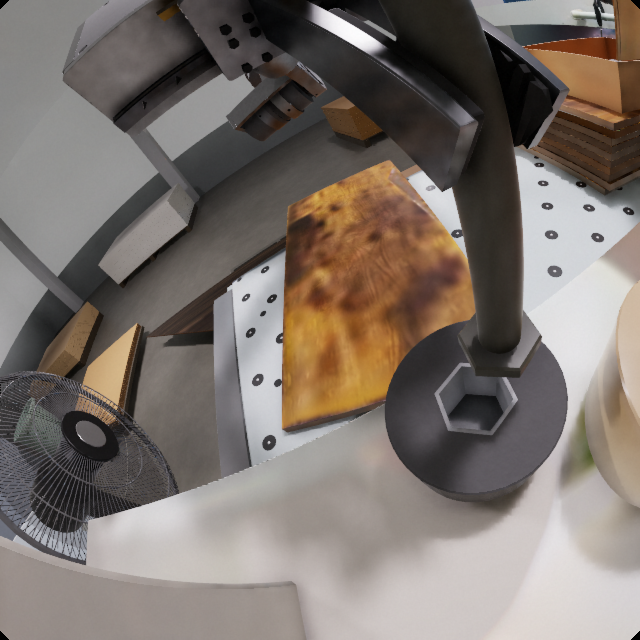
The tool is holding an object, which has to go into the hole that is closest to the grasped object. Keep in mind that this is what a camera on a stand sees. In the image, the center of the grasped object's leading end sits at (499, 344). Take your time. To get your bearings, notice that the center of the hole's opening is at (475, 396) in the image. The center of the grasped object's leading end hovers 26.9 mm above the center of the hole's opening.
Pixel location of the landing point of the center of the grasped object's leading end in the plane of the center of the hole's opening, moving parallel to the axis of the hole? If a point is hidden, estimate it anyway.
(498, 375)
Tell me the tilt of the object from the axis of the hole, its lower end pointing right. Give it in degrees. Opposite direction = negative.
1
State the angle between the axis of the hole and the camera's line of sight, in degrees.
23°
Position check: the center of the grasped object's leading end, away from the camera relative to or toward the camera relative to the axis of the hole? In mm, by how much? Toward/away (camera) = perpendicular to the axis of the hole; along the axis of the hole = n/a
away, 10.3 mm
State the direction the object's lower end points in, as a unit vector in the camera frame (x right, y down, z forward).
[0.46, 0.60, 0.65]
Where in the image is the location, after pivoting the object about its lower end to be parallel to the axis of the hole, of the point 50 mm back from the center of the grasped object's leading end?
(495, 245)
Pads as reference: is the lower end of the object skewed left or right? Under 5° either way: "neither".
neither
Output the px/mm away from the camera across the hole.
2.0
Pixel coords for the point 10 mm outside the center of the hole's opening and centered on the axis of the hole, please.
(474, 387)
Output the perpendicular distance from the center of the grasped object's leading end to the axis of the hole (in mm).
15.1 mm
